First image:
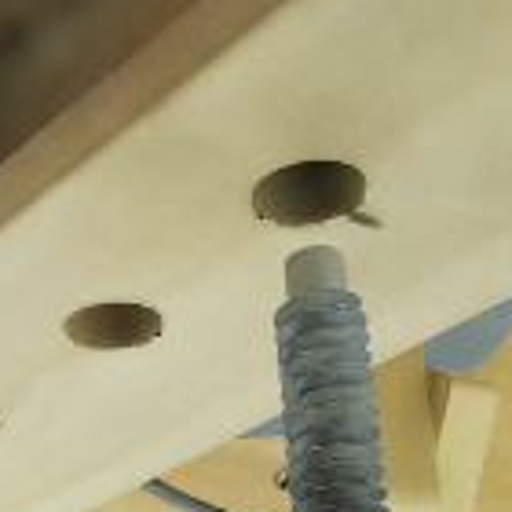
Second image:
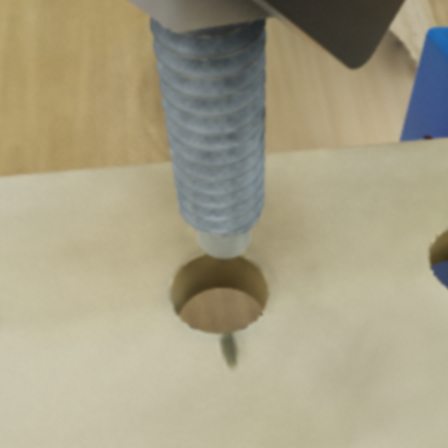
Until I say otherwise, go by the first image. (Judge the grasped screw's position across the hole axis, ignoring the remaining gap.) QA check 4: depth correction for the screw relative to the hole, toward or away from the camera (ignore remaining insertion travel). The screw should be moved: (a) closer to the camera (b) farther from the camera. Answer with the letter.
b
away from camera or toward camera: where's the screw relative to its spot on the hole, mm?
toward camera, 2.2 mm
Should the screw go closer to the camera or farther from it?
Farther
